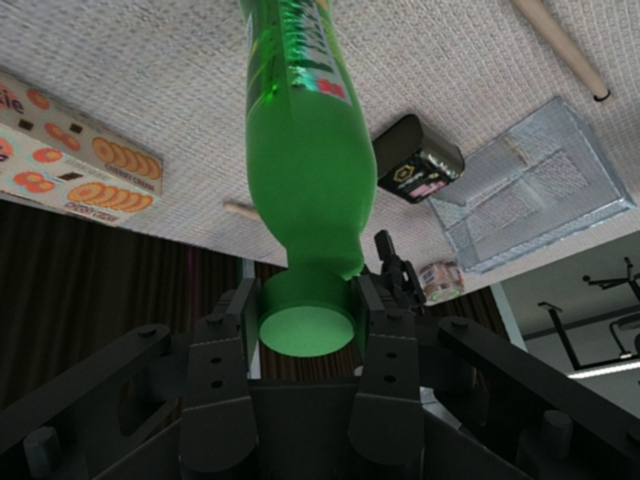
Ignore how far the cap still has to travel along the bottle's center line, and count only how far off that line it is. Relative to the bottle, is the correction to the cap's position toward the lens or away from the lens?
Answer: Toward the lens
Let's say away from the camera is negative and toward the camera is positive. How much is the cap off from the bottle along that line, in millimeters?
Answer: -2 mm
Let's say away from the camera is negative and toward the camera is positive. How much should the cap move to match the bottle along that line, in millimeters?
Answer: +2 mm
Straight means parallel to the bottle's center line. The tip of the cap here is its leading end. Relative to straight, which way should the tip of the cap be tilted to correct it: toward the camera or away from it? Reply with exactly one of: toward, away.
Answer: toward
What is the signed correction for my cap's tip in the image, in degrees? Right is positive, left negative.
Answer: -5°
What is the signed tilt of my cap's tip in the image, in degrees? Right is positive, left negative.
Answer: 5°
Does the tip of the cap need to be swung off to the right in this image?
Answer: No.
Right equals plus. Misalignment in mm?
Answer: -11 mm
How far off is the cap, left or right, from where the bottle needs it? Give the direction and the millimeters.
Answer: 11 mm left
